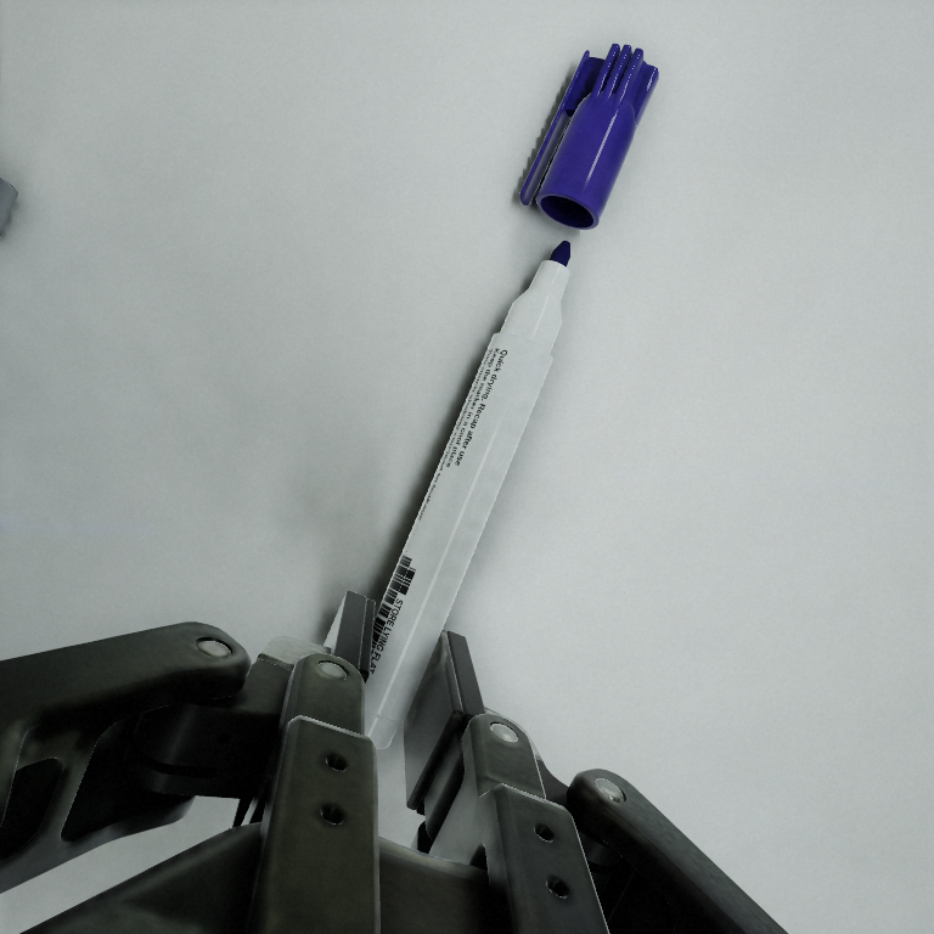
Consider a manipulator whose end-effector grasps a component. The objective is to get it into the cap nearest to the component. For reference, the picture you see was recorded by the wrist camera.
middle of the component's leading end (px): (567, 241)
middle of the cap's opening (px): (566, 212)
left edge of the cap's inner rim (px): (540, 201)
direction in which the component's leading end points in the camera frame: [0.38, -0.92, 0.13]
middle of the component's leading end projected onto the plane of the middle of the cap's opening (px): (574, 223)
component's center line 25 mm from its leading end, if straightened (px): (526, 337)

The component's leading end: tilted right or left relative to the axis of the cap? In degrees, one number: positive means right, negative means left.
-1

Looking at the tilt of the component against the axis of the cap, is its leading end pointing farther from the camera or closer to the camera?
farther

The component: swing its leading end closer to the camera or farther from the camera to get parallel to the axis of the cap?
closer

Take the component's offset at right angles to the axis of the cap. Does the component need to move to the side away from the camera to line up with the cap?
No

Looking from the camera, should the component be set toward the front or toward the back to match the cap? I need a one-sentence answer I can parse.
It should be set toward the front.
